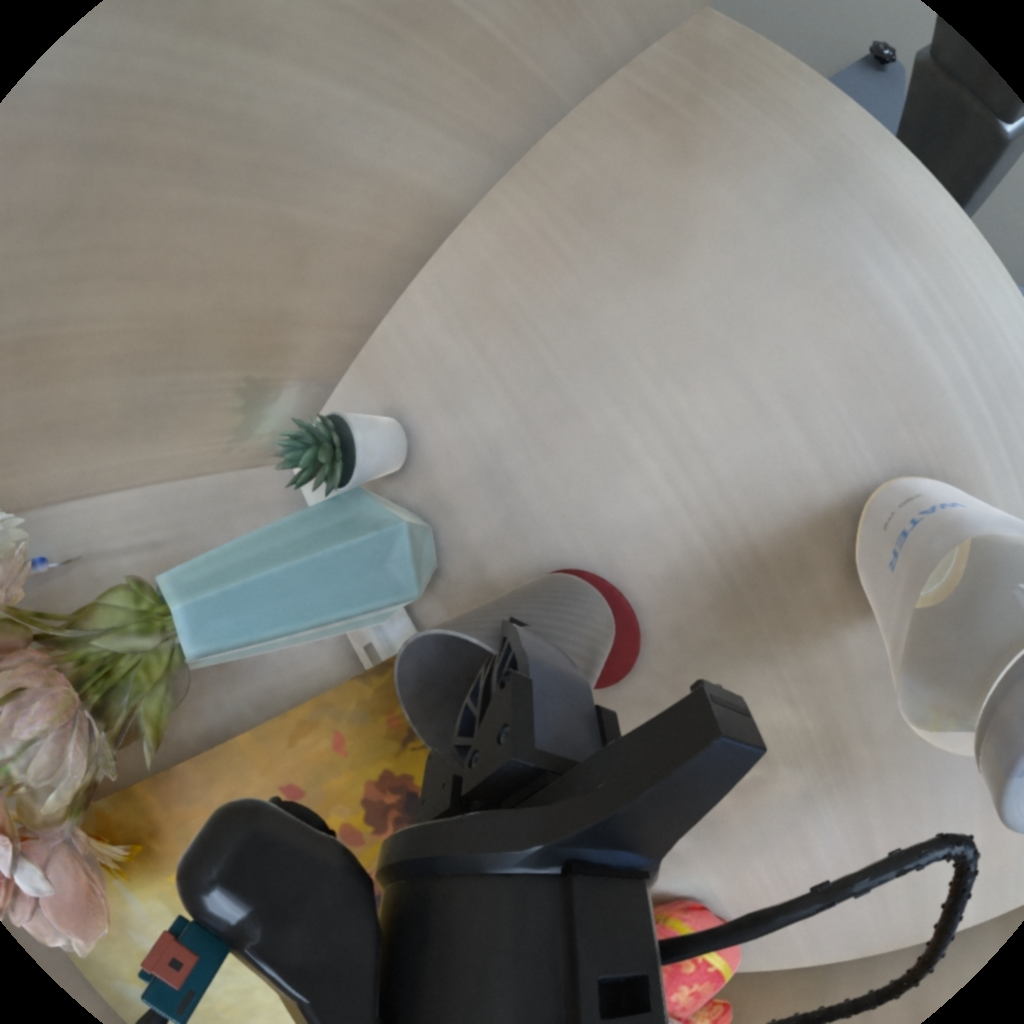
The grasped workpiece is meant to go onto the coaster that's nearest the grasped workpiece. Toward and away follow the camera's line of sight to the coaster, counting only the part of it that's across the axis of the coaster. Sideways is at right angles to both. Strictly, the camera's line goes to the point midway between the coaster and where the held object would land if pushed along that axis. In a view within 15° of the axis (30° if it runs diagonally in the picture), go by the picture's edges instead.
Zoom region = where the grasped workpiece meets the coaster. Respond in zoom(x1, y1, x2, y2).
zoom(430, 430, 770, 770)
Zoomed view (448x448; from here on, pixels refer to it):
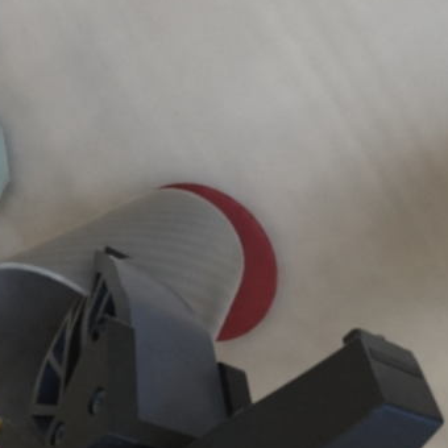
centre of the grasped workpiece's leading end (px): (180, 251)
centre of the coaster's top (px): (192, 267)
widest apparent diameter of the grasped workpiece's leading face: 133 px
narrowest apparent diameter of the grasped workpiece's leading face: 109 px
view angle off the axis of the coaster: 37°
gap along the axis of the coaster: 20.7 mm
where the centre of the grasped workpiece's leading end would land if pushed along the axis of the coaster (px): (199, 234)

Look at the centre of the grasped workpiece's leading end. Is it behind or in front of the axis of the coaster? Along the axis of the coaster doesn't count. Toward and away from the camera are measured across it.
in front

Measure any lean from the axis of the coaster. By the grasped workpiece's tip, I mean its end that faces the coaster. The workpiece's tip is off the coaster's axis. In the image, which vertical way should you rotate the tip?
Down
